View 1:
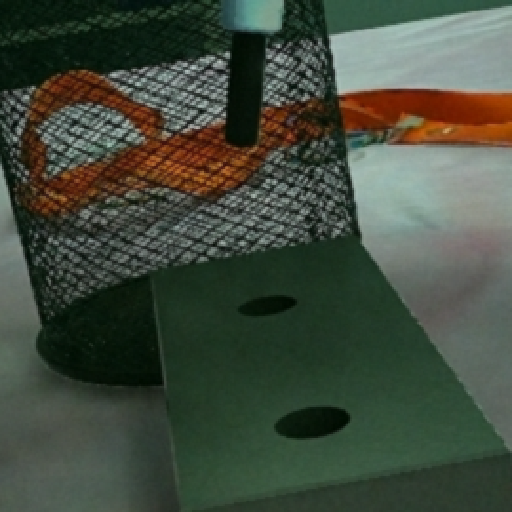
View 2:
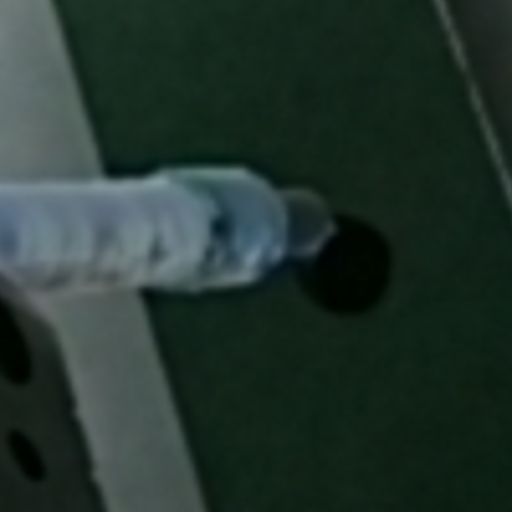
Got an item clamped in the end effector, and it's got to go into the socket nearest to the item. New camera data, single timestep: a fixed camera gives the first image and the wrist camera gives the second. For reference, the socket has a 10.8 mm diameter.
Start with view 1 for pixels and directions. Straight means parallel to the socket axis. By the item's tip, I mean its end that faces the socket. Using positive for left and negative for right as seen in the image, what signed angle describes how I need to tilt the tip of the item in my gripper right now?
-13.4°
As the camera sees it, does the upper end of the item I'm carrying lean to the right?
Yes
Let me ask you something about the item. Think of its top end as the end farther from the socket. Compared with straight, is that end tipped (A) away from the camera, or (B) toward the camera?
A
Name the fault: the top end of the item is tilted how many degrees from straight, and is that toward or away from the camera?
2.2 degrees away from the camera
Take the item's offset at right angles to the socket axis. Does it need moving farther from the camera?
Yes.
